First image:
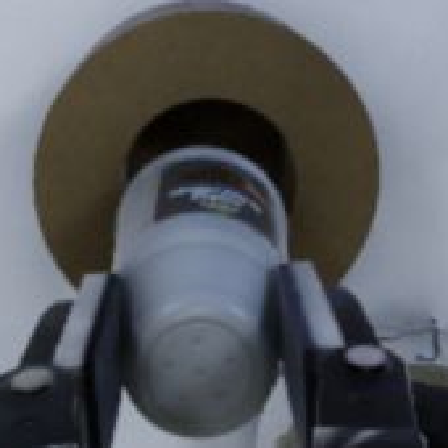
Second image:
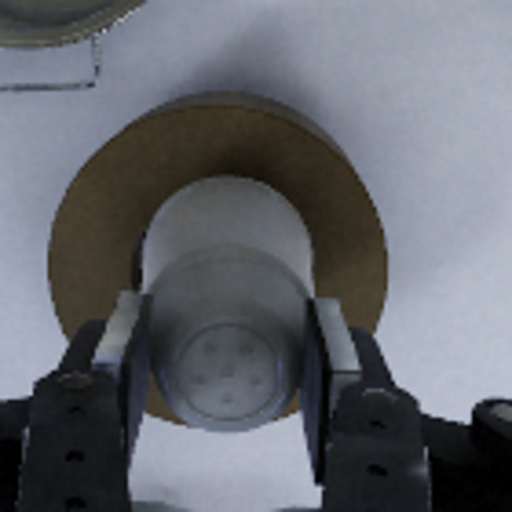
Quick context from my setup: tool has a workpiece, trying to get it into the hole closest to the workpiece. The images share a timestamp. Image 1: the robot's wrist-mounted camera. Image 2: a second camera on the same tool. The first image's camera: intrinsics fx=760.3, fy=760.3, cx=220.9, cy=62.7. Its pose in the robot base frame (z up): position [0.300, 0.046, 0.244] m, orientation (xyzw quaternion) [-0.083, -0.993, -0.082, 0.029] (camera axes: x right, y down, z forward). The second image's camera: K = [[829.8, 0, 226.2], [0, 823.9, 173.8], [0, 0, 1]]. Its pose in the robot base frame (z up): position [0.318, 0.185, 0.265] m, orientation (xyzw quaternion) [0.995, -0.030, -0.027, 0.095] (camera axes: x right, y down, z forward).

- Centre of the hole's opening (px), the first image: [209, 184]
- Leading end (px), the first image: [201, 226]
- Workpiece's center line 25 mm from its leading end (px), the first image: [200, 264]
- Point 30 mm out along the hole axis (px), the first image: [216, 223]
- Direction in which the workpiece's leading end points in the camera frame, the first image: [-0.02, -0.14, 0.99]
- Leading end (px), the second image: [227, 255]
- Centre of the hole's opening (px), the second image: [216, 274]
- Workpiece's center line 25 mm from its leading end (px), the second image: [227, 288]
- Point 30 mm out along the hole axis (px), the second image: [208, 311]
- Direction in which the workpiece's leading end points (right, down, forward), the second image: [0.00, -0.22, 0.98]
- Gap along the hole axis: 10 mm
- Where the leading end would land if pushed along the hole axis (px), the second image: [228, 246]
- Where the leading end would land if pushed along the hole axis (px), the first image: [199, 214]
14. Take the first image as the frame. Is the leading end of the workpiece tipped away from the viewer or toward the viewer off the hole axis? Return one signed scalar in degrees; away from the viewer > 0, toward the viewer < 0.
+1.7
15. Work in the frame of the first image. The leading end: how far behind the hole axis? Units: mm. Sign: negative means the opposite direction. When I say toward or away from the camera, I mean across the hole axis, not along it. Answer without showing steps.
+8
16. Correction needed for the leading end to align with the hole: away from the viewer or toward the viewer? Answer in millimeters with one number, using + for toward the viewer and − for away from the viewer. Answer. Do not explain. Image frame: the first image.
+8
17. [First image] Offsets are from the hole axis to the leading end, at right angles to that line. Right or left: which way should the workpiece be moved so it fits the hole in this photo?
right
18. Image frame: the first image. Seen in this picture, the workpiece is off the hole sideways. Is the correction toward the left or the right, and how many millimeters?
Toward the right, 4 mm
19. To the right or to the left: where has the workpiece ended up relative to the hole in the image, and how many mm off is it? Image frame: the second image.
To the right, 2 mm
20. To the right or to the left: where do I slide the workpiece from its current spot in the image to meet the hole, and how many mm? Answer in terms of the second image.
To the left, 2 mm
